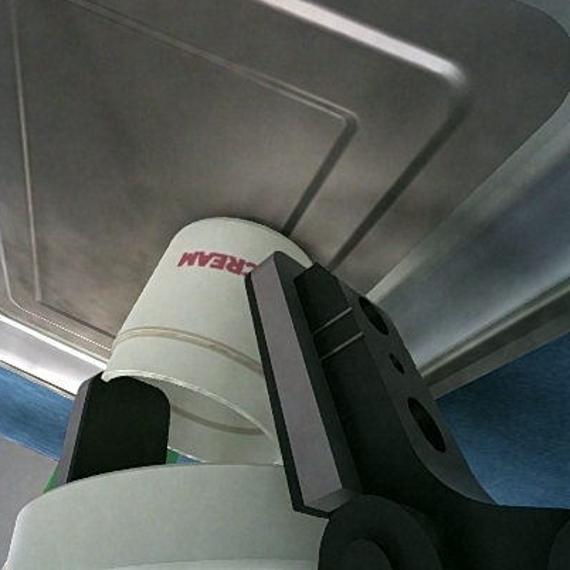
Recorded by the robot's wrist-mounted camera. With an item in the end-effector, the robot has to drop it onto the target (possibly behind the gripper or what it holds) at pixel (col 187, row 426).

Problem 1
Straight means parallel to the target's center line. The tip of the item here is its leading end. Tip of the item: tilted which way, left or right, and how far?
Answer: 21.1° to the left
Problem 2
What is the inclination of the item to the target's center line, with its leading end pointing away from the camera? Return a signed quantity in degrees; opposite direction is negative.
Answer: 5.3
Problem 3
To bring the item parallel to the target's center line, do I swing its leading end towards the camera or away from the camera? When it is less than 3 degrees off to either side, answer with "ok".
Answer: Towards
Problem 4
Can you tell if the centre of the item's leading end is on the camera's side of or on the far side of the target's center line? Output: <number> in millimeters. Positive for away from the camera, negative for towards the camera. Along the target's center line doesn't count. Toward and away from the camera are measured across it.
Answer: -24
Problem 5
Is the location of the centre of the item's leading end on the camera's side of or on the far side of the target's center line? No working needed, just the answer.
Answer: Camera's side
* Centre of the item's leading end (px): (198,522)
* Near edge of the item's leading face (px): (221,460)
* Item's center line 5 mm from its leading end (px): (199,564)
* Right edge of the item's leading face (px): (362,521)
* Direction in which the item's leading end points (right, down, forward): [-0.04, -0.67, 0.74]
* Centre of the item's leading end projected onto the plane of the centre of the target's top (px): (235,399)
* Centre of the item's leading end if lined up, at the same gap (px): (150,527)
